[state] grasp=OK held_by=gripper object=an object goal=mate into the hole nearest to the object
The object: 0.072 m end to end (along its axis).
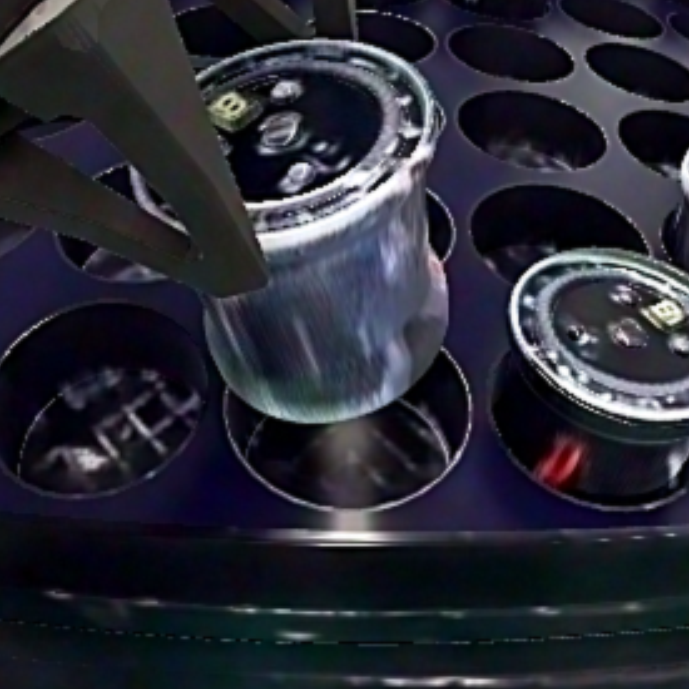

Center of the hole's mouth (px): [347, 401]
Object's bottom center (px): [329, 320]
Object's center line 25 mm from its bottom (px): [313, 262]
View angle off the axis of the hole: 39°
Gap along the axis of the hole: 17.8 mm
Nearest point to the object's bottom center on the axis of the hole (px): [348, 360]
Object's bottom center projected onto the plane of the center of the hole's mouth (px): [328, 361]
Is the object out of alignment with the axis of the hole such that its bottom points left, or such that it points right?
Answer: Right
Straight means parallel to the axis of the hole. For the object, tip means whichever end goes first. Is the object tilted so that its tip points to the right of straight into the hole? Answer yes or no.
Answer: yes
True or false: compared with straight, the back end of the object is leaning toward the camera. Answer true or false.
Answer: true
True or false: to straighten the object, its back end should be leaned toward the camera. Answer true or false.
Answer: false
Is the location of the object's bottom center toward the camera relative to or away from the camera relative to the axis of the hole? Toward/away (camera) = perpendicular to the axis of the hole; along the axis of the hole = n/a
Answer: Away
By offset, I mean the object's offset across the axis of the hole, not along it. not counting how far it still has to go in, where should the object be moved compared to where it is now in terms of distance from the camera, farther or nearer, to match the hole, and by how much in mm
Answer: nearer, 15.6 mm
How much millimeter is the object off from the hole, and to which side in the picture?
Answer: 5.7 mm to the left
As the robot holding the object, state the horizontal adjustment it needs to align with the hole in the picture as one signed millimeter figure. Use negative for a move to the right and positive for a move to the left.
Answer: -5.7 mm
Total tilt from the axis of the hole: 12°
